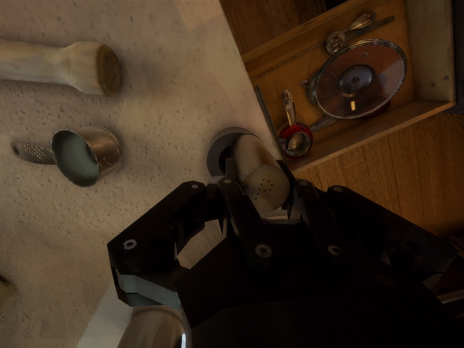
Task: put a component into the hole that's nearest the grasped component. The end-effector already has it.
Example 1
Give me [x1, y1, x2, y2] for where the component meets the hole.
[200, 110, 320, 230]
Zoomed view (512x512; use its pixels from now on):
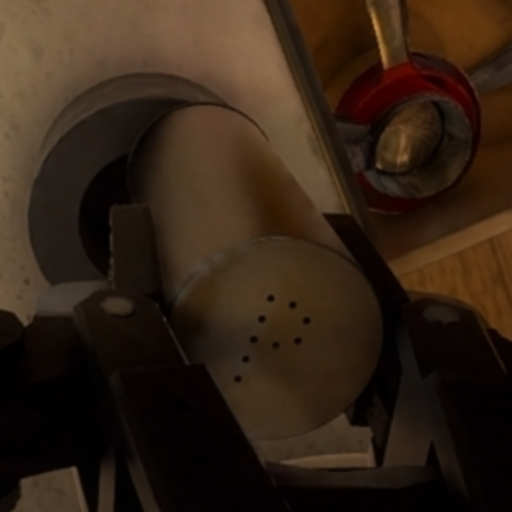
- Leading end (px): [201, 175]
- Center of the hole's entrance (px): [154, 222]
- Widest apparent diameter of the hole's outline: 153 px
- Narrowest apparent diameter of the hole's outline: 143 px
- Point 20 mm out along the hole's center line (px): [161, 255]
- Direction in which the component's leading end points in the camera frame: [-0.06, -0.39, 0.92]
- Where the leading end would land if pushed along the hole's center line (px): [200, 172]
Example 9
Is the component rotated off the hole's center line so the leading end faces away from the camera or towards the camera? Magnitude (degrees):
0°
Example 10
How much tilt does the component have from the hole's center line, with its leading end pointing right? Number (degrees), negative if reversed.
-1
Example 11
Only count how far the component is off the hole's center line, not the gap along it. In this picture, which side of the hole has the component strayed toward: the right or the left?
It has strayed toward the right.
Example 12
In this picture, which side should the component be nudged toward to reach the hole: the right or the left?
It should be nudged toward the left.
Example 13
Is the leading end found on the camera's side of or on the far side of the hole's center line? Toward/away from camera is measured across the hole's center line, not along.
Camera's side
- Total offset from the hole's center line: 15 mm
